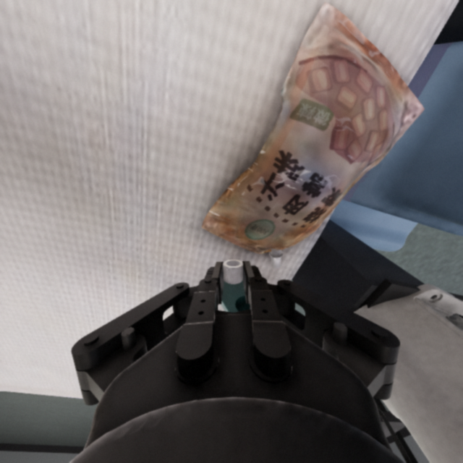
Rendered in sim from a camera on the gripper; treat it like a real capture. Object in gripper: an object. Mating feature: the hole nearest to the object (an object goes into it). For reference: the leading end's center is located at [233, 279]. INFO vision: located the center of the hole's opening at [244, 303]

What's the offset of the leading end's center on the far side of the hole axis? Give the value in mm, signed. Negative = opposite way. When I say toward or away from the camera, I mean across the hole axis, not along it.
5
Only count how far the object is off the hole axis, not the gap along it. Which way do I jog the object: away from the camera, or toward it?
toward
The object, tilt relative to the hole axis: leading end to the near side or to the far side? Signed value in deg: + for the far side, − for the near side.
-14
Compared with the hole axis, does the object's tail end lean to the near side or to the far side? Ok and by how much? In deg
Far side, 14 deg
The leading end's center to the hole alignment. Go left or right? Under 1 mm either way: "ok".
Right
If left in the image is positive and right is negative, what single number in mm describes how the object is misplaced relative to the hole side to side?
+8 mm
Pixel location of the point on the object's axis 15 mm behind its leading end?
[233, 264]
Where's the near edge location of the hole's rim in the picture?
[246, 312]
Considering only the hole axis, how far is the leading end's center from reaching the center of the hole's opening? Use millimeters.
31 mm
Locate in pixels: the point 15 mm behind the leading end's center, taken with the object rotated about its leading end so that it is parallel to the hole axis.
[231, 267]
